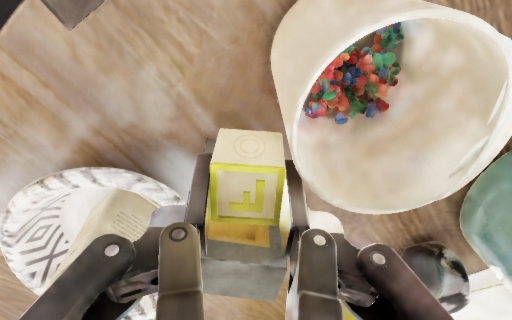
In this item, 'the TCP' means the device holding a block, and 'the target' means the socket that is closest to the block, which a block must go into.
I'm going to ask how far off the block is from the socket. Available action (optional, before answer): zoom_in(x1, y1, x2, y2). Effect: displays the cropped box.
zoom_in(110, 70, 360, 320)
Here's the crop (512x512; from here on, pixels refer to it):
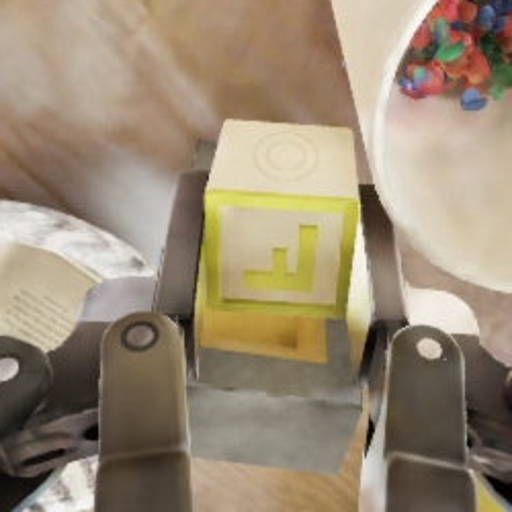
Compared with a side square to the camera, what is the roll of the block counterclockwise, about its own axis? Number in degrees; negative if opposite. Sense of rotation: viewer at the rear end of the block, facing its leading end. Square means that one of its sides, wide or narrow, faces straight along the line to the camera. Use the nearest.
0
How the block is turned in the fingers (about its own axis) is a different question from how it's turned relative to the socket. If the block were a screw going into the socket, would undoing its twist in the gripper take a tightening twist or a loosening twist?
It would take a loosening twist of 3 degrees.
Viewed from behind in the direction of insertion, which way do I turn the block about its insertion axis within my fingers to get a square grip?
Anticlockwise
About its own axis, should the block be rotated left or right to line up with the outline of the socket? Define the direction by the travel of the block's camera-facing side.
Right
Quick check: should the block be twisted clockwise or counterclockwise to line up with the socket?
counterclockwise
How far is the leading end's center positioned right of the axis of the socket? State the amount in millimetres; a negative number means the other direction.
4.2
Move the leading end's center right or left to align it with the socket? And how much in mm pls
4.2 mm left
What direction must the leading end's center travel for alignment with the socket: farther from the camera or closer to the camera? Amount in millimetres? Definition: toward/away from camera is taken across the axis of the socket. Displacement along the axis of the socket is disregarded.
10.6 mm farther
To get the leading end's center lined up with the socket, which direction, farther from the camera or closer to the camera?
Farther
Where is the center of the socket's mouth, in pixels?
(254, 296)
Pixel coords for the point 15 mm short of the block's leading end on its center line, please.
(283, 213)
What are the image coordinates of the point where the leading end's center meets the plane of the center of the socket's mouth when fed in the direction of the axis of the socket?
(263, 329)
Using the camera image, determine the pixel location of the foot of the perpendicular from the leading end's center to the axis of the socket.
(269, 236)
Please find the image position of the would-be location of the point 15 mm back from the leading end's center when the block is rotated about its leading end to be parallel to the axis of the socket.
(293, 214)
